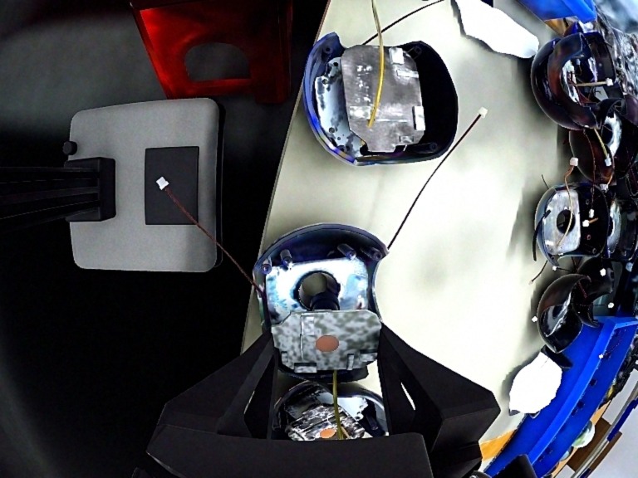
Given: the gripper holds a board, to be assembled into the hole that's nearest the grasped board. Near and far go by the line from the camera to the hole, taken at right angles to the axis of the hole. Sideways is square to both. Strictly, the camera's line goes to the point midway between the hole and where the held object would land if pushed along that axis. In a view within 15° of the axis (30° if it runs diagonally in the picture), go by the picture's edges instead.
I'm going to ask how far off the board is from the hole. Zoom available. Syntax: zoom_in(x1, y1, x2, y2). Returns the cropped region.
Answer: zoom_in(270, 250, 380, 360)
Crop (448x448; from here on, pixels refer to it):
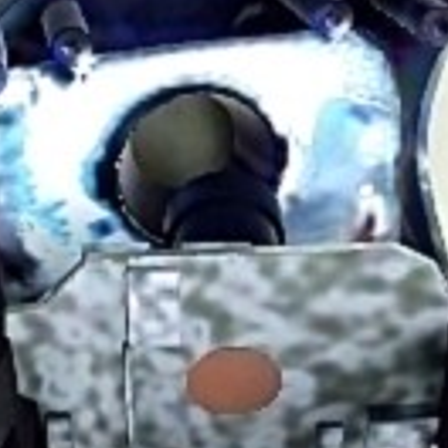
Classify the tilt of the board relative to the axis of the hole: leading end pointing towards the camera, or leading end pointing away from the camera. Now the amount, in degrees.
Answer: Towards, 6°
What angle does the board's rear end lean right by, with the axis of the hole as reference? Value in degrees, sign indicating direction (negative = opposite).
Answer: -14
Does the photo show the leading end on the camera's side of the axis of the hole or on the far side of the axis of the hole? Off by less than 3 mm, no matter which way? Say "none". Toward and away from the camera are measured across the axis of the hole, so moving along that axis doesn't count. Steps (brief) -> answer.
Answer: Leading end at x=223, y=216, hole at x=201, y=173
Gap along the axis ≈ 4.4 mm
Pushed straight in, it lands at x=217, y=204
Its miss has a component of 35.0 px away from the camera
Scale that way ≈ 6.32 px/mm
Offset = 35.0 / 6.32 = 5.5 mm
Final answer: Far side
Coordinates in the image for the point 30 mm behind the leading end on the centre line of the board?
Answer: x=233, y=362
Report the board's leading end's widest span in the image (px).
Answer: 117 px
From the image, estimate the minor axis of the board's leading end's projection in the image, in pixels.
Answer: 93 px
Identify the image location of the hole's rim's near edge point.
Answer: x=163, y=103
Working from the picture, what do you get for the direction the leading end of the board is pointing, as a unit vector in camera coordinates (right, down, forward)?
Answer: [-0.02, -0.39, 0.92]
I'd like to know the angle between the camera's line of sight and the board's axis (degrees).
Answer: 36°
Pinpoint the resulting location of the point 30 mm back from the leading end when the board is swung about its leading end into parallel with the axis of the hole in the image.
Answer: x=280, y=320
